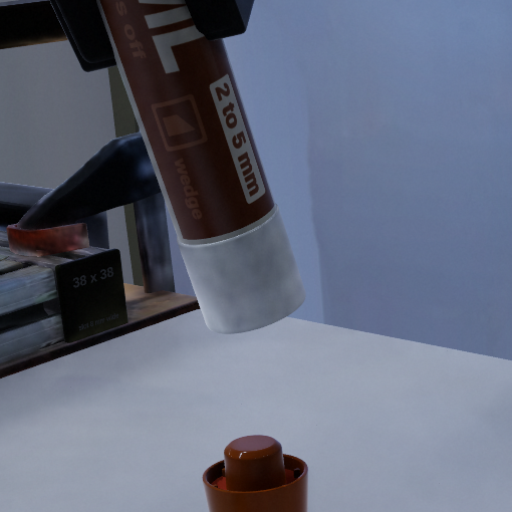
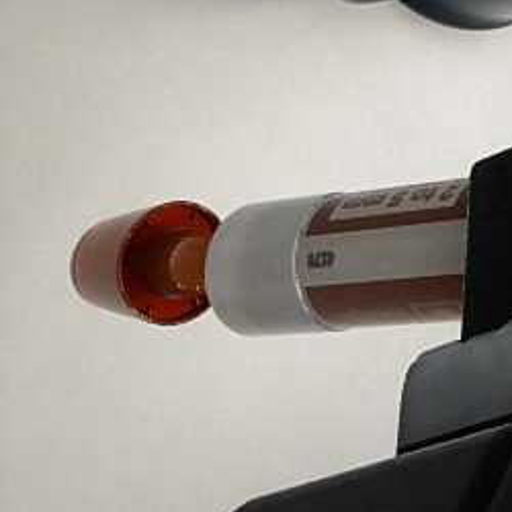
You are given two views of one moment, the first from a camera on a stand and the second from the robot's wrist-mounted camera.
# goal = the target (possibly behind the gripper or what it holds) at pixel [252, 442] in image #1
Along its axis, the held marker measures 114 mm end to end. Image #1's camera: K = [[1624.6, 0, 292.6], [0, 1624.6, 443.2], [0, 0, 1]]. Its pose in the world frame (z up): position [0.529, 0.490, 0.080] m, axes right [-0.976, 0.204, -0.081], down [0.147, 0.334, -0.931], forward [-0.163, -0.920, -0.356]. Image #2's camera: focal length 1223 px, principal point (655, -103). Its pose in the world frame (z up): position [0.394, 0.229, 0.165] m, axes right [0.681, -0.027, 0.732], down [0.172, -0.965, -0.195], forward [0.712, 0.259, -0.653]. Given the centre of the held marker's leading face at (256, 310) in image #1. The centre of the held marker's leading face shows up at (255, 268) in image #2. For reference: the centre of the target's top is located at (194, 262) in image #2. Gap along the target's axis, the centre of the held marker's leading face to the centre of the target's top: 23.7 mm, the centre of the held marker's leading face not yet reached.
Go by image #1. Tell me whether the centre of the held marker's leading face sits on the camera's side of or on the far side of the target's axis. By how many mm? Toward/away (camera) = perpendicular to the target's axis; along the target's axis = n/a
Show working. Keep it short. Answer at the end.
Image #1: leading end at (256, 310), target at (252, 442)
Image #2: leading end at (255, 268), target at (194, 262)
Let g be the gap along the axis, d the offset away from image #1's camera, and s the offset to the right in image #1
s ≈ 2.9 mm
In image #1 it looks 22.6 mm out along the axis: 0.94 g + 0.35 d = 22.6
In image #2 it looks 0.9 mm across the axis (down is positive): 0.99 d - 0.12 s = 0.9
Solving: g = 23.6 mm, d = 1.3 mm
Answer: 1.3 mm to the far side
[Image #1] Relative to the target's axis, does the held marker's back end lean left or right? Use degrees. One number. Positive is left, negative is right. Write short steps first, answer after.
Leading end at (256, 310)
50 mm back along its center line: (162, 29)
If it were straight, that would be at (228, 11)
The difference has a component of 67.7 px left
At about 6.28 px/mm, that's 67.7 / 6.28 = 10.8 mm
Its back end leans asin(10.8 / 50) = 12° that way, so its leading end points right
Answer: 12
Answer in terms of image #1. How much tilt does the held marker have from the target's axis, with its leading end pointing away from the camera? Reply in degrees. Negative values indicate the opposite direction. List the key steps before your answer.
If it were straight, the held marker would be seen about 74° from end-on
It's seen about 69° from end-on
Its back end leans 74 - 69 = 5° towards the camera, so its leading end points away from the camera
Answer: 5
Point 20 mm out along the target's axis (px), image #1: (241, 334)
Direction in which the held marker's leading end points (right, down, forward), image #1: [0.29, 0.85, 0.44]
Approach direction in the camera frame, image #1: [0.08, 0.93, 0.36]
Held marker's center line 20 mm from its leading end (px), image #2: (363, 258)
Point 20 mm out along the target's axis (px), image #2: (261, 262)
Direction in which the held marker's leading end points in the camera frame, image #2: [-0.86, 0.21, 0.46]
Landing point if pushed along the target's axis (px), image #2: (174, 268)
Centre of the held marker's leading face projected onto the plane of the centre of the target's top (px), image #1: (268, 438)
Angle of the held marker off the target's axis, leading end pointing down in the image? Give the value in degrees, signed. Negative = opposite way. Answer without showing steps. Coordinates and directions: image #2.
4
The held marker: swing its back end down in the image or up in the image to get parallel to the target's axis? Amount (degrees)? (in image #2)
4° down
